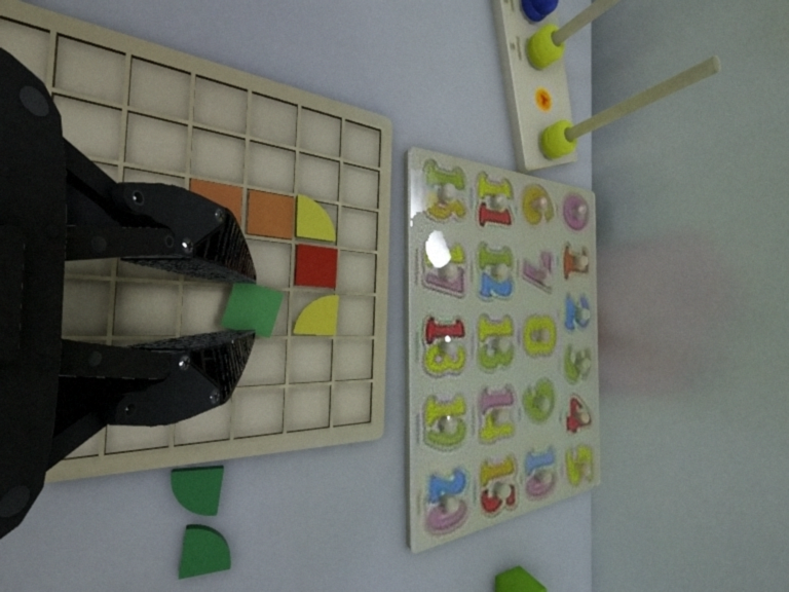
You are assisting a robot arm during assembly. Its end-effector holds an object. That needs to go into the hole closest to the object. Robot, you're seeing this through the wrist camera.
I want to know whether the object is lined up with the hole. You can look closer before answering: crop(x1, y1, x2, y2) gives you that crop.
crop(200, 220, 330, 350)
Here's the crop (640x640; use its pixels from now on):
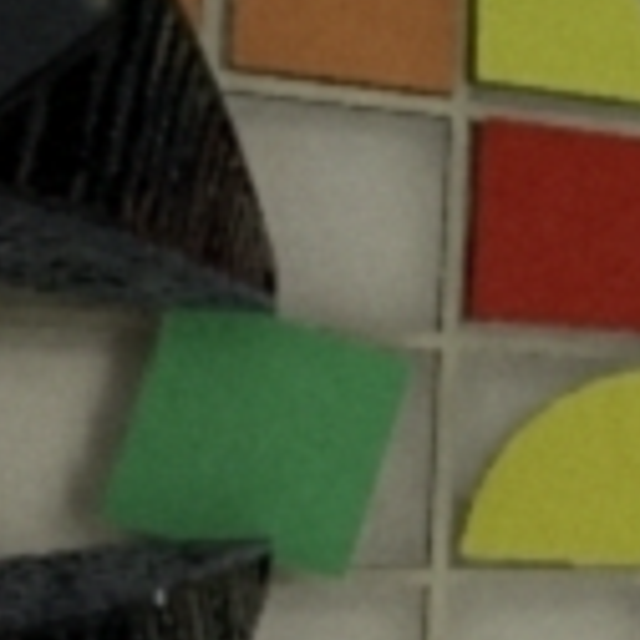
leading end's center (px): (255, 436)
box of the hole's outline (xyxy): [189, 334, 442, 569]
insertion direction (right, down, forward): [-0.46, 0.02, 0.89]
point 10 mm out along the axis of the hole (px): (330, 456)
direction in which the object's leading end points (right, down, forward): [-0.55, 0.04, 0.83]
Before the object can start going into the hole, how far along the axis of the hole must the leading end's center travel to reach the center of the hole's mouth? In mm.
Unclear from nearly end-on: about 8 to 31 mm. A side view would help.
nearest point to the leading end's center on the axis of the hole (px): (337, 457)
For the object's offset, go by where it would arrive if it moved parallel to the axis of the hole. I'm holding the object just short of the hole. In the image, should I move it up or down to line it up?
down
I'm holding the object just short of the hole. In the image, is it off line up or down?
up
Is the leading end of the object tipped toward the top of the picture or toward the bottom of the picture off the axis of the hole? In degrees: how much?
Can't tell exactly from this view: probably between 15° up and 16° down. I'd look again from closer, or from another side.
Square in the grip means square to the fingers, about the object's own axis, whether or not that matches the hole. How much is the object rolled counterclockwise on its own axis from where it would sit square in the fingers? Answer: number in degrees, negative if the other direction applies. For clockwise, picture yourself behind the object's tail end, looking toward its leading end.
-16
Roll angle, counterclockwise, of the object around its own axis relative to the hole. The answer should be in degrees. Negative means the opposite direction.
-15
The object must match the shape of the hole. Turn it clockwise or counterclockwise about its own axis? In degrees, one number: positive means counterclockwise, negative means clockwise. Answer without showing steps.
+15
